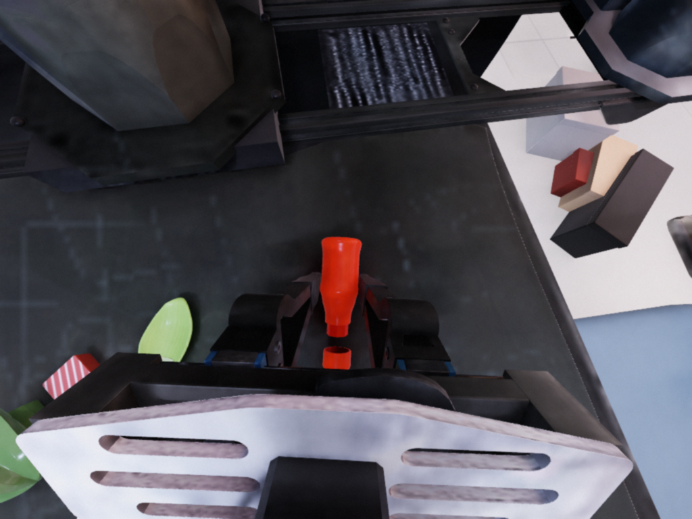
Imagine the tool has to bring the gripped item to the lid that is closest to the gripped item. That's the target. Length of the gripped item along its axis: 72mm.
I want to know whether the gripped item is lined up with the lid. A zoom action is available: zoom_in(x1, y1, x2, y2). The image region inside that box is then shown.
zoom_in(260, 250, 390, 380)
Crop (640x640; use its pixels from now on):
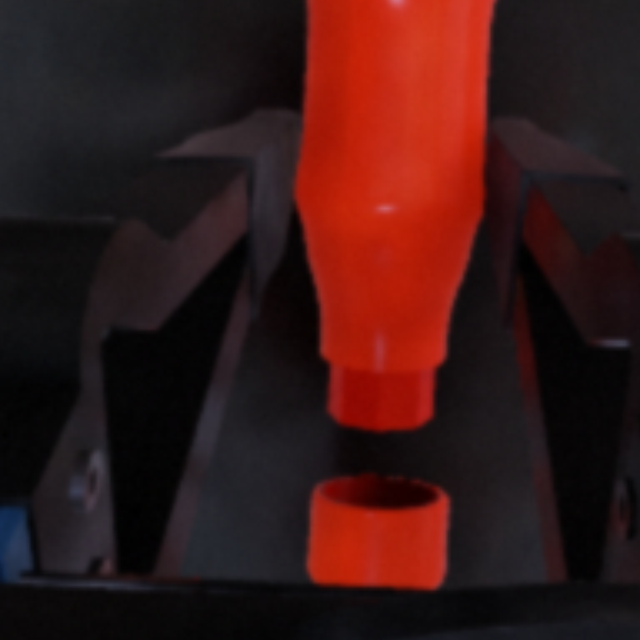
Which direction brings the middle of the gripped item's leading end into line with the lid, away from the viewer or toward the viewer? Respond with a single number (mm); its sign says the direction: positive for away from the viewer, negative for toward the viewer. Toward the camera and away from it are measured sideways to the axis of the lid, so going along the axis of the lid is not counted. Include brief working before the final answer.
Leading end at (380, 414), lid at (380, 492)
Gap along the axis ≈ 10.9 mm
Pushed straight in, it lands at (375, 489)
Its miss has a component of 2.7 px away from the viewer
Scale that way ≈ 1.77 px/mm
Offset = 2.7 / 1.77 = 1.5 mm
=> -1.5
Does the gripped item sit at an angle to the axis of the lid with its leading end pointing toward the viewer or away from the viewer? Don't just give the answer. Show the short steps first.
If it were straight, the gripped item would be seen about 79° from end-on
It's seen about 72° from end-on
Its back end leans 79 - 72 = 7° toward the viewer, so its leading end points away from the viewer
=> away
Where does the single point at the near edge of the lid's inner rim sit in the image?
(379, 508)
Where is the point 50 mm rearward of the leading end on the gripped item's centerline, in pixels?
(396, 86)
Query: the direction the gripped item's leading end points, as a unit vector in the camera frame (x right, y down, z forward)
[-0.05, 1.00, -0.02]
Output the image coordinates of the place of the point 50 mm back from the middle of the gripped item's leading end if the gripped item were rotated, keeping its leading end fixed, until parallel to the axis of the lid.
(399, 88)
